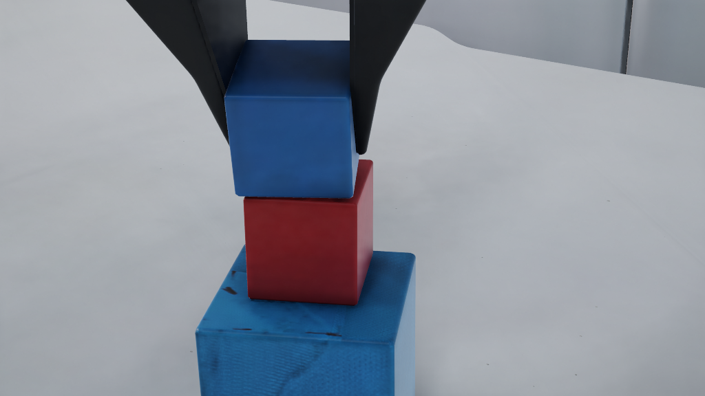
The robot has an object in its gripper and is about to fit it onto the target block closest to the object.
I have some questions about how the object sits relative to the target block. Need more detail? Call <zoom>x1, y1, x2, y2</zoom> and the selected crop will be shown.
<zoom>170, 0, 440, 270</zoom>
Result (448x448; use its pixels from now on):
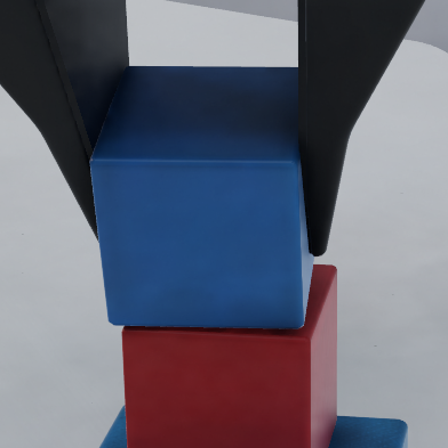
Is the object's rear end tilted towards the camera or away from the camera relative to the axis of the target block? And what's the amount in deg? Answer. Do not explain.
12° towards
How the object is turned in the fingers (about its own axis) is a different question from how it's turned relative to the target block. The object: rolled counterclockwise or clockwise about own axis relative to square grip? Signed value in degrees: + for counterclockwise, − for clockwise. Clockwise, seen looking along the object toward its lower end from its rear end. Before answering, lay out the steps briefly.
Across its lower end, its midline runs from [123, 273] to [312, 276]
Square in the fingers, that would run from [124, 272] to [312, 277]
So it's rolled about 1° counterclockwise
=> +1
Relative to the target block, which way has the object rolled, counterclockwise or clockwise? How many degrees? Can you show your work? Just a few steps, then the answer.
Across its lower end, its midline runs from [123, 273] to [312, 276]
Matched to the target block, that would run from [125, 269] to [311, 280]
So it's rolled about 4° counterclockwise
=> 4° counterclockwise
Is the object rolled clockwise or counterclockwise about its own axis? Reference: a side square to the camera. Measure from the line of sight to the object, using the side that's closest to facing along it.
Clockwise
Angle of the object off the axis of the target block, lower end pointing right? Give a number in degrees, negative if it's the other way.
+2
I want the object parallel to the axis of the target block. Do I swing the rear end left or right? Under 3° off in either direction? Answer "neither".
neither
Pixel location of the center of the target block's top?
[233, 294]
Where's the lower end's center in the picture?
[217, 275]
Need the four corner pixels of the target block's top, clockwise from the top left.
[164, 255], [339, 263], [310, 339], [118, 329]
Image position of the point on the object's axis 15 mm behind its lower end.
[211, 191]
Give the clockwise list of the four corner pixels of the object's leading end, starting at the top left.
[138, 223], [319, 226], [304, 331], [107, 327]
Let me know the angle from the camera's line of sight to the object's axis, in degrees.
56
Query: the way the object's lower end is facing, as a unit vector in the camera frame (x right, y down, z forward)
[0.04, 0.81, 0.58]
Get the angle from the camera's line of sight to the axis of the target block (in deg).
67
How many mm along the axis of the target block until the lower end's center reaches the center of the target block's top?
3.1 mm
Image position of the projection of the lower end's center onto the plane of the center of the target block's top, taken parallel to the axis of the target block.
[218, 293]
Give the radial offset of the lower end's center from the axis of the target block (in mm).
2.4
